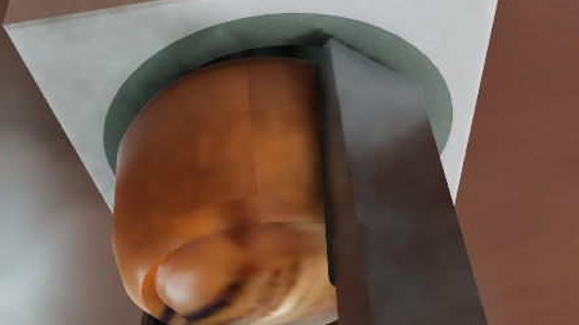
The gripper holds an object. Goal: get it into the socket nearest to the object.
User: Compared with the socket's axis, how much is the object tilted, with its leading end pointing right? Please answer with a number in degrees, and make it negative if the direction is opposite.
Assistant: -1

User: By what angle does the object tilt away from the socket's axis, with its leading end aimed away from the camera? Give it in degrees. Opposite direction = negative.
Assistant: 0

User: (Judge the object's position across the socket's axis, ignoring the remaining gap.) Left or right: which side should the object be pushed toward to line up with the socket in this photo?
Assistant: right

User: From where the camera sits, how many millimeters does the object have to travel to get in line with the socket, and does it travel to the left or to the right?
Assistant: 5.1 mm, to the right

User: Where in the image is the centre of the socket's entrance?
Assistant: (276,149)

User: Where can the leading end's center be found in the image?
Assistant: (256,150)

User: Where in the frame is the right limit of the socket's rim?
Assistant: (415,136)

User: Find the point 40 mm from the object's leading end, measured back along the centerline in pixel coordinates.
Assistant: (270,296)

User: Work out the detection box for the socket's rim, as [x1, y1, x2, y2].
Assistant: [138, 45, 417, 222]

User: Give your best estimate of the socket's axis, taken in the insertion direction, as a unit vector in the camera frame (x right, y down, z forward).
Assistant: [-0.04, -0.81, 0.59]

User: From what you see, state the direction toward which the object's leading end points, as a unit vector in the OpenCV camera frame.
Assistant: [-0.05, -0.80, 0.59]

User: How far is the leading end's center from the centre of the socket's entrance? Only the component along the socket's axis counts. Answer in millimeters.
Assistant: 0.5 mm

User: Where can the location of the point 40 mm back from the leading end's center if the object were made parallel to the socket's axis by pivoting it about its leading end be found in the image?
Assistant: (267,297)

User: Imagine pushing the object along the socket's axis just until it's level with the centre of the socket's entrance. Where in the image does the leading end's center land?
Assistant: (256,148)

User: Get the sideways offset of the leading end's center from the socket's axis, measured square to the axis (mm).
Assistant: 5.2 mm
